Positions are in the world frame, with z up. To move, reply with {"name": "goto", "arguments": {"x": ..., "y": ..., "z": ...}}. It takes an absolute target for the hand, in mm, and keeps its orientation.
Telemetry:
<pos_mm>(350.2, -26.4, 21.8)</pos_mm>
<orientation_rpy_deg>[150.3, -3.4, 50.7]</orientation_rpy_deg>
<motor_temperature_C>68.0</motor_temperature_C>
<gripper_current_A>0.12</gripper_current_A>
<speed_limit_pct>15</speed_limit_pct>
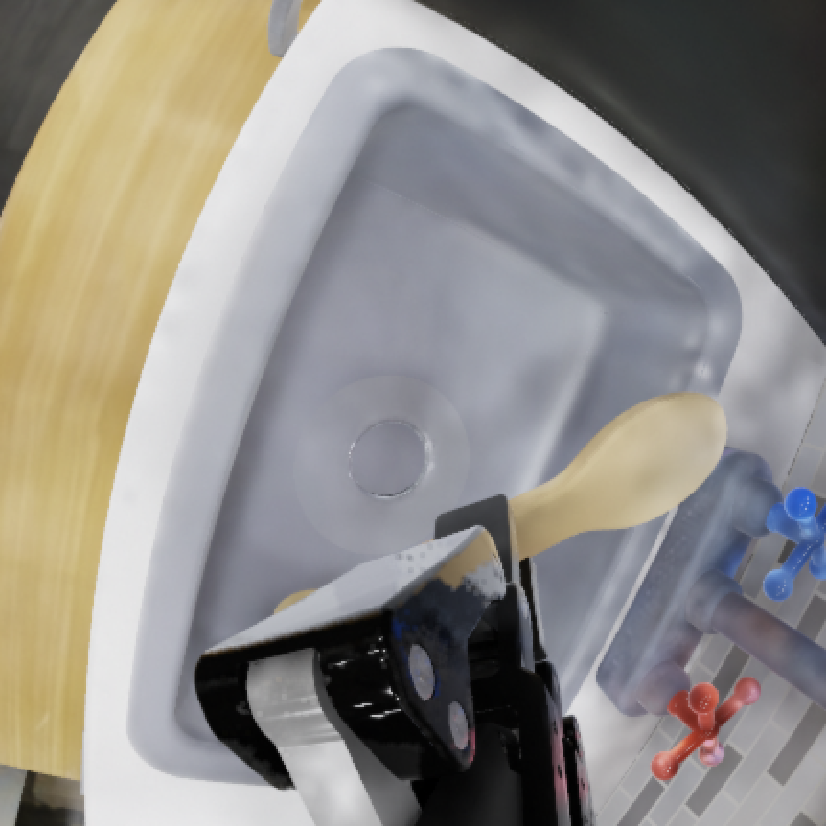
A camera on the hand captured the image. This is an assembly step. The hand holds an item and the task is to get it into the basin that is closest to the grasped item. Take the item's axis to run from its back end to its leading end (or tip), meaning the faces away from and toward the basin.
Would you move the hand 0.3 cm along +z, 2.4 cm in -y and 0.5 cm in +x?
{"name": "goto", "arguments": {"x": 355.2, "y": -50.4, "z": 24.8}}
